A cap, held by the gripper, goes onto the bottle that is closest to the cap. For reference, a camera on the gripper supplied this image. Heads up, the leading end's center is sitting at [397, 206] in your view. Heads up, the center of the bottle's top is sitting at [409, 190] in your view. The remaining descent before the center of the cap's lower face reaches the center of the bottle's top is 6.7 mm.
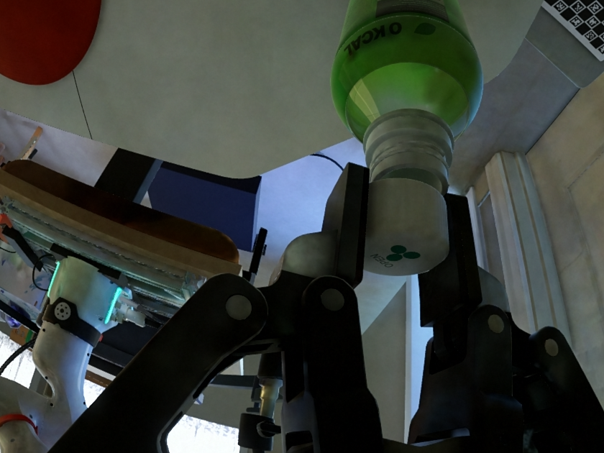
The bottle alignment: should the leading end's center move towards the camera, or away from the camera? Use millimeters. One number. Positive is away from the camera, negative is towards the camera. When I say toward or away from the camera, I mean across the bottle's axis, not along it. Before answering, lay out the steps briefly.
Leading end at [397, 206], bottle at [409, 190]
Gap along the axis ≈ 6.7 mm
Pushed straight on, it lands at [397, 189]
Its miss has a component of 0.6 px towards the camera
Scale that way ≈ 2.0 px/mm
Offset = 0.6 / 2.0 = 0.3 mm
Final answer: 0.3
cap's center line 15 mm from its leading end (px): [396, 249]
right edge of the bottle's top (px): [448, 189]
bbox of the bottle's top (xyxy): [370, 163, 448, 213]
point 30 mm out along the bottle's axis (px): [410, 274]
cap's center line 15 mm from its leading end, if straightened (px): [396, 248]
